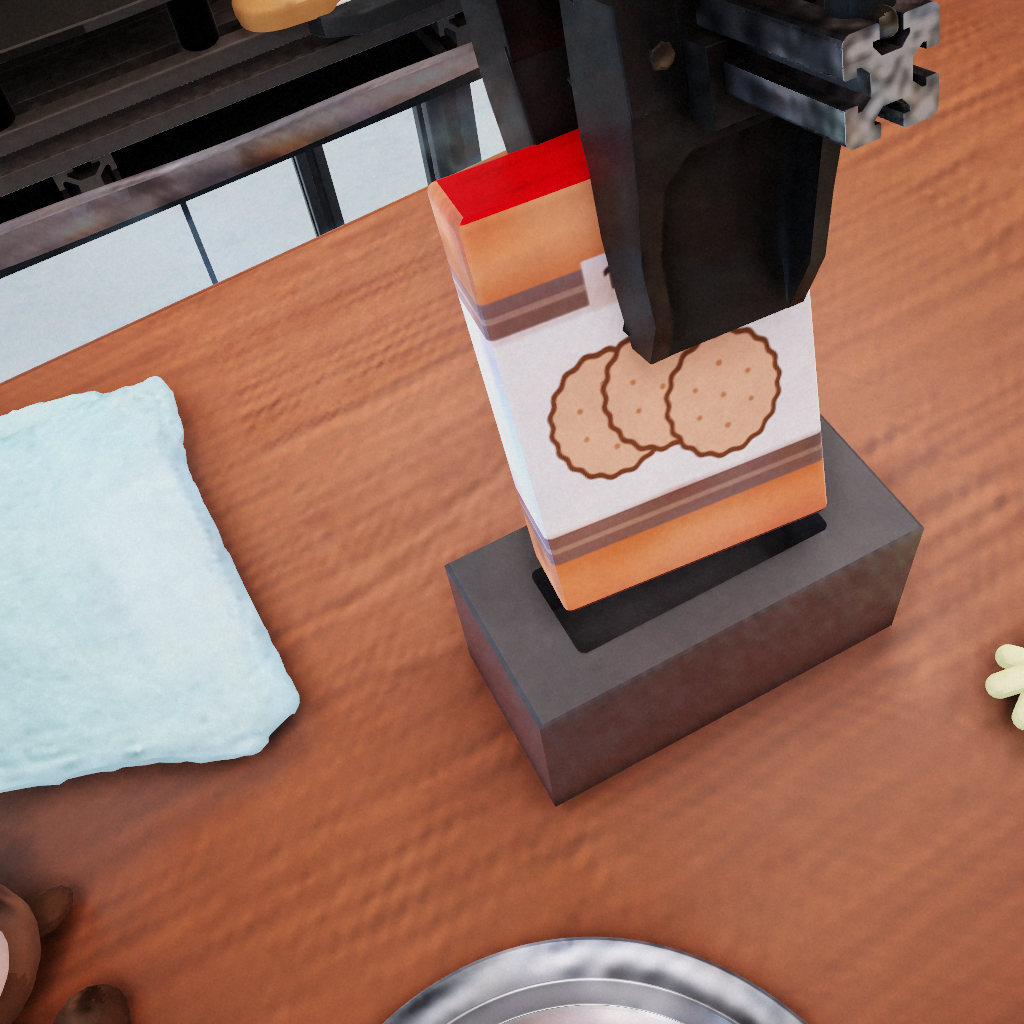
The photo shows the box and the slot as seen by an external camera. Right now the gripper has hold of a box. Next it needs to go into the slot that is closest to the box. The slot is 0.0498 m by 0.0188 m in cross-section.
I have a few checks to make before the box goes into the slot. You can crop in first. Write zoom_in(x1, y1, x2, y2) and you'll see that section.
zoom_in(490, 230, 970, 710)
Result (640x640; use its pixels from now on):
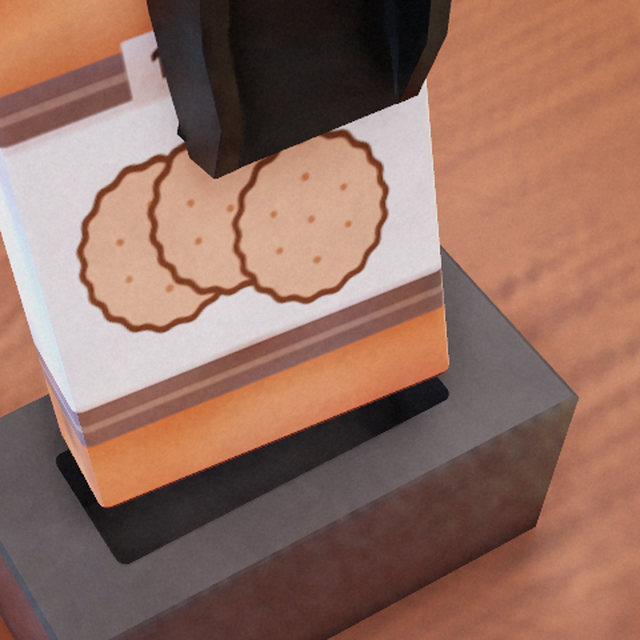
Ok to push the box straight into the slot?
No. Tilt the box's rear end 9.0° right and 14.2° to the near side, pivoting on its leading end. Twist it 6.7° counterclockwise, as seen from its rear end. Then slide it straight in.
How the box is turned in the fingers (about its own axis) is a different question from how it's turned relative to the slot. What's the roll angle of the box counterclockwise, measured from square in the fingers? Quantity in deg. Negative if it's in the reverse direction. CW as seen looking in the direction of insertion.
-6.0
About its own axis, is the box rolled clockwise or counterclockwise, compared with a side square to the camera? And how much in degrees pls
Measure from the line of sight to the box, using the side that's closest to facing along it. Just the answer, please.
counterclockwise, 17.1°
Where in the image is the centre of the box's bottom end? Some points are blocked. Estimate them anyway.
(253, 406)
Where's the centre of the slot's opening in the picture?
(252, 427)
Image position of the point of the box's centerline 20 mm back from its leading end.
(230, 285)
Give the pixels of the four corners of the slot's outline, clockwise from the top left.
(51, 457), (371, 298), (453, 396), (121, 567)
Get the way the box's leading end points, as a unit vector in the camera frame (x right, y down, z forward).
[0.23, 0.74, 0.63]
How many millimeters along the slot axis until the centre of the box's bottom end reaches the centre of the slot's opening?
4.1 mm
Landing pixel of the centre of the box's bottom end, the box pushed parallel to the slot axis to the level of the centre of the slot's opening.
(252, 423)
